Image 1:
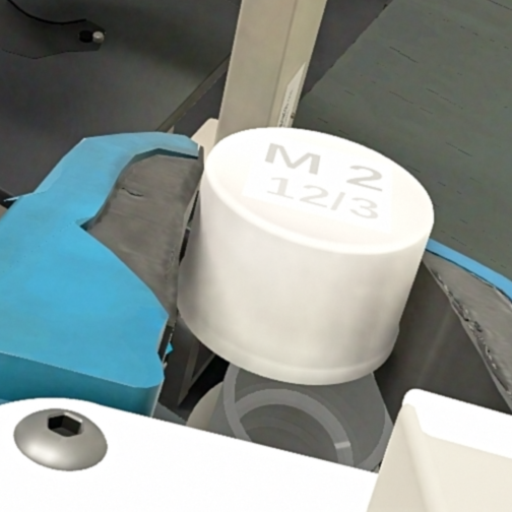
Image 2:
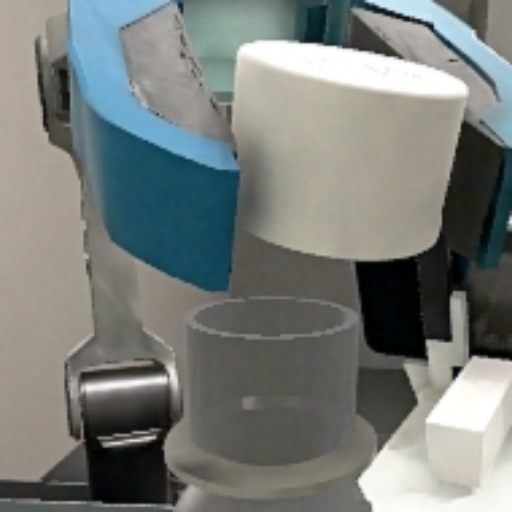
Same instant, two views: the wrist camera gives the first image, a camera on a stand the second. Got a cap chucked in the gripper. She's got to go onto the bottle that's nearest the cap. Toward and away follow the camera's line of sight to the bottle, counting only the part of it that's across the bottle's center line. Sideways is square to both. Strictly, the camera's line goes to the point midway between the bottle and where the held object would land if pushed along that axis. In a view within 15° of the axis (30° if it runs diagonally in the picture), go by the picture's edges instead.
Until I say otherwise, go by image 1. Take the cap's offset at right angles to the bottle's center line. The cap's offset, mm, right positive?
-11.4 mm

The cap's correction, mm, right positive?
11.4 mm

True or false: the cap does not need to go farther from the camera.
True

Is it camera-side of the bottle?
No.

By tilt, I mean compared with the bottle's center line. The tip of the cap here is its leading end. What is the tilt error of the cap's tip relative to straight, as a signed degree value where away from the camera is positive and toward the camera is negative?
-17°

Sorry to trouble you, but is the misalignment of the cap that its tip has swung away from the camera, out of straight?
No
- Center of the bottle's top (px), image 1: (310, 400)
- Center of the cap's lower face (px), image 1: (286, 305)
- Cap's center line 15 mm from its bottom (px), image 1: (305, 238)
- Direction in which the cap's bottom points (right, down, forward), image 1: [-0.20, 0.85, 0.49]
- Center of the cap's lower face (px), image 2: (332, 212)
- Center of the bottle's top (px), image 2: (272, 315)
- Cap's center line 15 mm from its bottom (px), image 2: (344, 134)
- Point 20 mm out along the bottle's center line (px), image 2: (272, 215)
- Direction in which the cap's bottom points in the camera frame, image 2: [-0.16, 0.85, 0.50]
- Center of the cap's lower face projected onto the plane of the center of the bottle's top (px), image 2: (330, 318)
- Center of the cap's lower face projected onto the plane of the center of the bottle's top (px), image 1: (263, 363)
